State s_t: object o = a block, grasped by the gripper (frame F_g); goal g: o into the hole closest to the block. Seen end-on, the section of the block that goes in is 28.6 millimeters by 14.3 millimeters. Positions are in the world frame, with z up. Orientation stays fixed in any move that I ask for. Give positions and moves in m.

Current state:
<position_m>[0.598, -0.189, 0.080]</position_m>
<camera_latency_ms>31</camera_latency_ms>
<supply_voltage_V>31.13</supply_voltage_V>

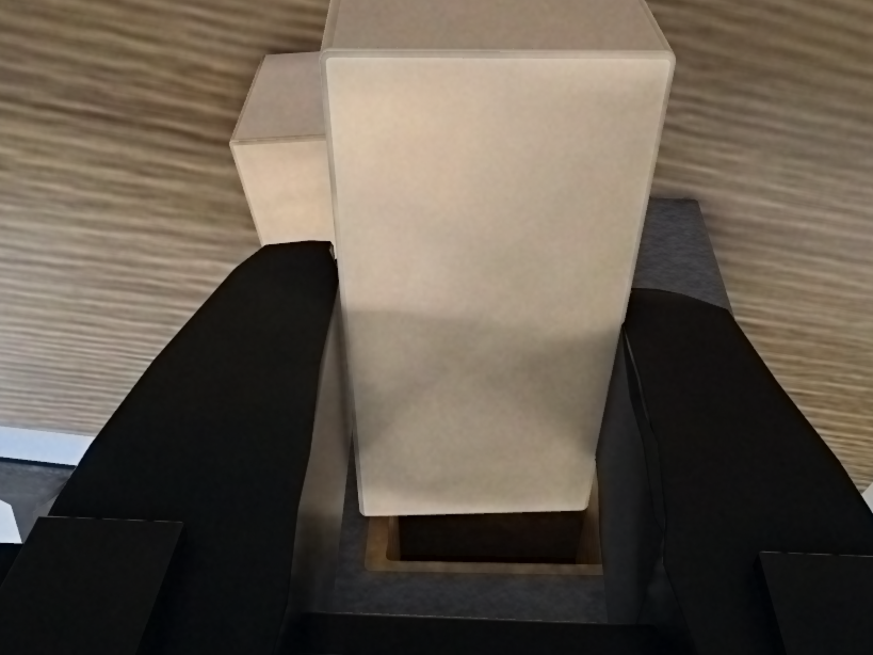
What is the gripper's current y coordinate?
-0.189
